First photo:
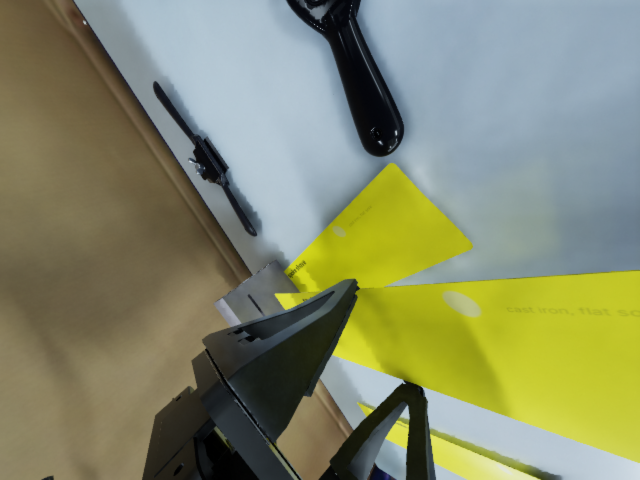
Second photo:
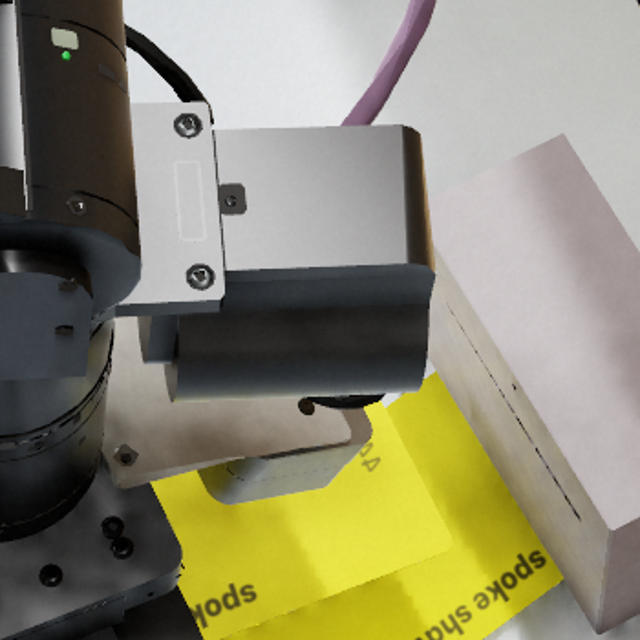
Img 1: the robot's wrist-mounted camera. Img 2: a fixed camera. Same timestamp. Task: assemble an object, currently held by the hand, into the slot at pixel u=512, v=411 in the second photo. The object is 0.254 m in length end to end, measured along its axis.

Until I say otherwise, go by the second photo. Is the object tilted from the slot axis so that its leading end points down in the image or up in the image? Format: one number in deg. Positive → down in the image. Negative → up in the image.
6
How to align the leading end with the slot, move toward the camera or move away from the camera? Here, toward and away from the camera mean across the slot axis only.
Toward
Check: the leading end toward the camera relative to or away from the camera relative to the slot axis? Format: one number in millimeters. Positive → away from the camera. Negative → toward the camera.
15
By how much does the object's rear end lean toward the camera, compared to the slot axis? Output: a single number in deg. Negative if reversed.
5
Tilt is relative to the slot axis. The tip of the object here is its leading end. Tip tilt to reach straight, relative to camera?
5° toward the camera.
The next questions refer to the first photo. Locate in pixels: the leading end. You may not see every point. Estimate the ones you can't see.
(292, 320)
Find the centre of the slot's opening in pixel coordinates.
(268, 320)
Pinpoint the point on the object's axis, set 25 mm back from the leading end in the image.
(303, 322)
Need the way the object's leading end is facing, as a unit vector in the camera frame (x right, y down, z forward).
[-0.55, 0.24, 0.80]
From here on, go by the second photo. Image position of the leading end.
(399, 435)
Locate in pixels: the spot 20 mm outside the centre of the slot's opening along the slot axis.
(450, 443)
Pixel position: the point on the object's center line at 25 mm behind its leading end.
(318, 466)
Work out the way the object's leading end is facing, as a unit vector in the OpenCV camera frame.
[0.88, -0.33, 0.34]
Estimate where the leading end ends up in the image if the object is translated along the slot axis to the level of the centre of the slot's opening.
(488, 390)
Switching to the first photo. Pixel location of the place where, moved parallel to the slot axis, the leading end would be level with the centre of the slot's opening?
(281, 322)
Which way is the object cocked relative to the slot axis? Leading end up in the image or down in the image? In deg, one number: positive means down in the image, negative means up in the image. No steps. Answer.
-7
